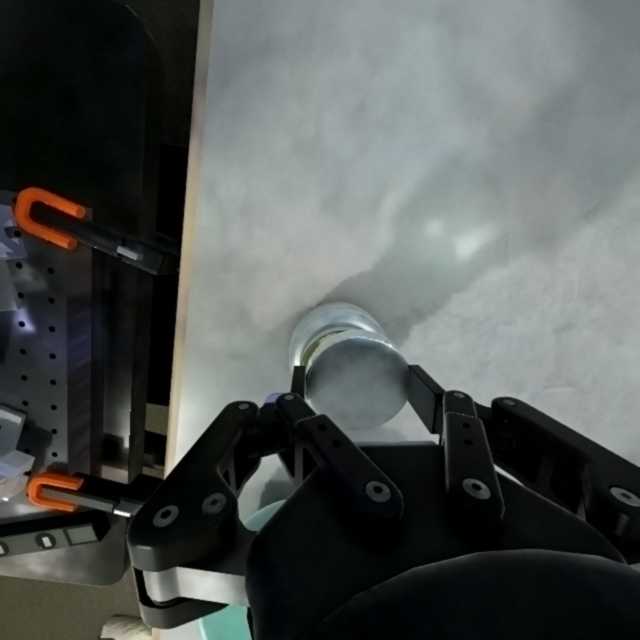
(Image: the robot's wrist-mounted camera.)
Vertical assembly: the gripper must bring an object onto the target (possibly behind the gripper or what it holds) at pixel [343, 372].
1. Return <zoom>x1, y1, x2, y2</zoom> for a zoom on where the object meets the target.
<zoom>230, 230, 450, 450</zoom>
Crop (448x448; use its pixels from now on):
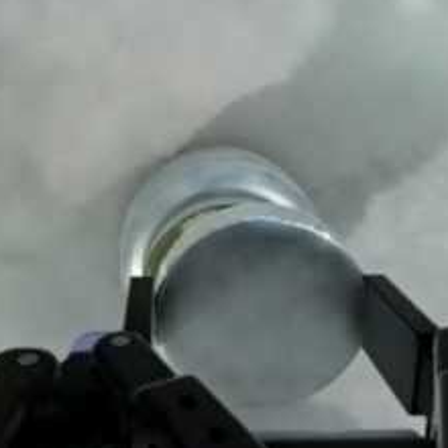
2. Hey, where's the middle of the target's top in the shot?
[231, 291]
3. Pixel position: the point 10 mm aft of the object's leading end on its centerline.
[261, 315]
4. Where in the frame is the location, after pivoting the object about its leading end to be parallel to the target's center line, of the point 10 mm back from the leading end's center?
[261, 312]
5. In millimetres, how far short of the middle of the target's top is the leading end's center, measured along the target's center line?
9.7 mm
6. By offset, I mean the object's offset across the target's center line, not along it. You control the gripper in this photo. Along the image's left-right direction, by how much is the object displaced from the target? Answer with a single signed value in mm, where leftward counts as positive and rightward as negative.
-6.9 mm
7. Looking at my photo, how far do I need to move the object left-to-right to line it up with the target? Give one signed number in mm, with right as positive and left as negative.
-6.9 mm
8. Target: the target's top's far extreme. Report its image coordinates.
[255, 368]
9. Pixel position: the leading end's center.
[256, 298]
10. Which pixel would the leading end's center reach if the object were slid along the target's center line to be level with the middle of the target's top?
[251, 286]
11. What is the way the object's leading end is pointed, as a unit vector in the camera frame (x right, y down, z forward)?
[-0.02, -0.30, 0.95]
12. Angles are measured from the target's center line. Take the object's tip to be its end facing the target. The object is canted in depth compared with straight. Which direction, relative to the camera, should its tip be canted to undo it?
Away from the camera
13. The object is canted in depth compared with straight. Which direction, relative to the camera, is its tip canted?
Toward the camera
